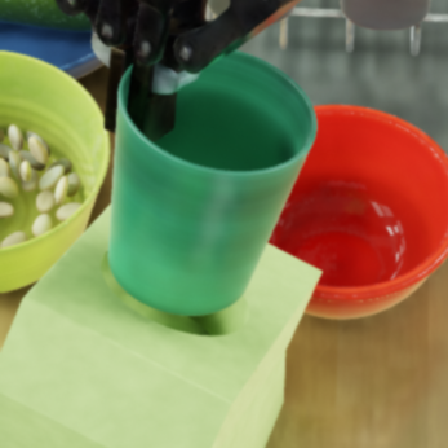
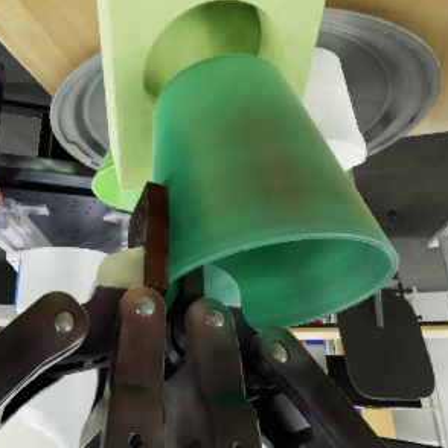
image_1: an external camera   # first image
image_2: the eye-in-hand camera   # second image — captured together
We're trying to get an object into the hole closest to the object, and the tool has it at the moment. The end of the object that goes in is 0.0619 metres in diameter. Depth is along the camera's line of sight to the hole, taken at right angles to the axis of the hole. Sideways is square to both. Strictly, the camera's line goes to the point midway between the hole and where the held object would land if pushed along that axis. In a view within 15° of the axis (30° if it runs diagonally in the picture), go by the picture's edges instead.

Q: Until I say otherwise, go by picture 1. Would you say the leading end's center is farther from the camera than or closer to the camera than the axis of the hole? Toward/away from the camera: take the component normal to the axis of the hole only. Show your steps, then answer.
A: Picture 1: leading end at (178, 268), hole at (175, 288)
Picture 2: leading end at (220, 105), hole at (214, 74)
Let g be the gap along the axis, d the offset away from picture 1's camera, and s the offset to the right in picture 1
s ≈ -2.1 mm
In picture 1 it looks 7.4 mm out along the axis: 0.88 g + 0.48 d = 7.4
In picture 2 it looks 11.8 mm out along the axis: 0.54 g - 0.75 d + 0.37 s = 11.8
Solving: g = 12.6 mm, d = -7.7 mm
=> closer

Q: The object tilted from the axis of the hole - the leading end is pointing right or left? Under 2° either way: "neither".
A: right

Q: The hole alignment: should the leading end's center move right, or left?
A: right

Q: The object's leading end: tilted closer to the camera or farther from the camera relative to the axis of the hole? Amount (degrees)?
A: farther, 14°
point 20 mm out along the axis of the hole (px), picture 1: (193, 247)
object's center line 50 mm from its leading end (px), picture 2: (247, 206)
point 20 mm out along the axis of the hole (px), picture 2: (230, 97)
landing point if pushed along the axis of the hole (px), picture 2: (211, 90)
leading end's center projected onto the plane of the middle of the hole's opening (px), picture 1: (166, 294)
